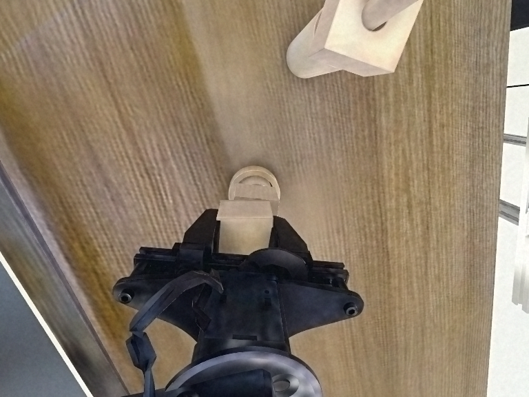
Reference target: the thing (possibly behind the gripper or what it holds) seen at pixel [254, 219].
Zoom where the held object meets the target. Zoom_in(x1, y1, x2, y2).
zoom_in(190, 160, 310, 280)
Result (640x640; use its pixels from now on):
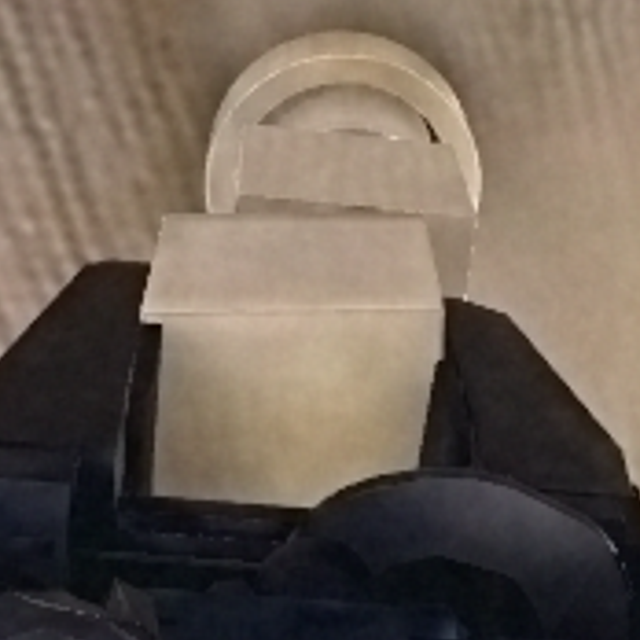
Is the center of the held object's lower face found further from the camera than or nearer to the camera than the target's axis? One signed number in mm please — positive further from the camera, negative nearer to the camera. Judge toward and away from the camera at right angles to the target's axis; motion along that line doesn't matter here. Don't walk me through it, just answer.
-0.4
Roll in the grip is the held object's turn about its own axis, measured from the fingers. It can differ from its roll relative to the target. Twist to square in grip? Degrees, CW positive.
+6°
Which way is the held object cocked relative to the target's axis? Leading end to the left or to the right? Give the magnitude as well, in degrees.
Right, 1°
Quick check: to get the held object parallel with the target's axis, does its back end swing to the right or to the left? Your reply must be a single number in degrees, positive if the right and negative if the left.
1
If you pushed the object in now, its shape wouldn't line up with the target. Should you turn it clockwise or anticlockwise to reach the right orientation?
Turn it clockwise.
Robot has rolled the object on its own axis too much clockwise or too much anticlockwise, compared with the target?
anticlockwise
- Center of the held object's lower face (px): (295, 324)
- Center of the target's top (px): (344, 316)
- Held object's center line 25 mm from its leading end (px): (294, 419)
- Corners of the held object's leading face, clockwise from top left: (163, 211), (424, 209), (420, 429), (173, 434)
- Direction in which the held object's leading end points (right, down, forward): [-0.06, -0.33, 0.94]
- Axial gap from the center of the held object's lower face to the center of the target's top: 2.3 mm
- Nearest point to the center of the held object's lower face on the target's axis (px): (345, 324)
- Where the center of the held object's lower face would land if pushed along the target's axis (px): (295, 316)
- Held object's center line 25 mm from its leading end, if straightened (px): (297, 420)
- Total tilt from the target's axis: 1°
